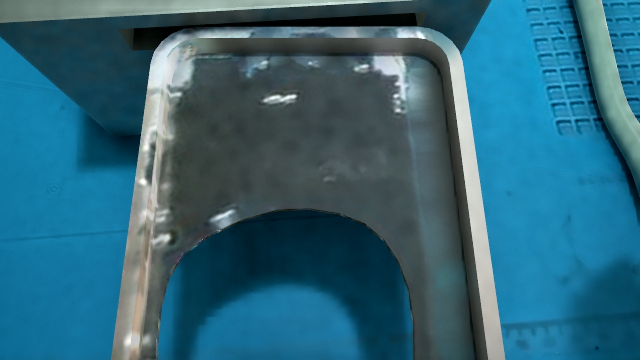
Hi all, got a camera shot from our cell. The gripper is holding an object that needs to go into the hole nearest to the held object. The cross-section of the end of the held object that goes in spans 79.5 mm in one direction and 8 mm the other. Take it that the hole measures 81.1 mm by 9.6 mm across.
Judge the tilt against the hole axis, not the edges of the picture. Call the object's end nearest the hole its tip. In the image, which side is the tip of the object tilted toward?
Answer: Right

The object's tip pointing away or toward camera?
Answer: away

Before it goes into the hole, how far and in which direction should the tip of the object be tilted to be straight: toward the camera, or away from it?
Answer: 2° toward the camera

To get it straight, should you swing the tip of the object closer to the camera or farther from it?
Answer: closer

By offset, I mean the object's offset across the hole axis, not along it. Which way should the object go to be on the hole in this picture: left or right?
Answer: left
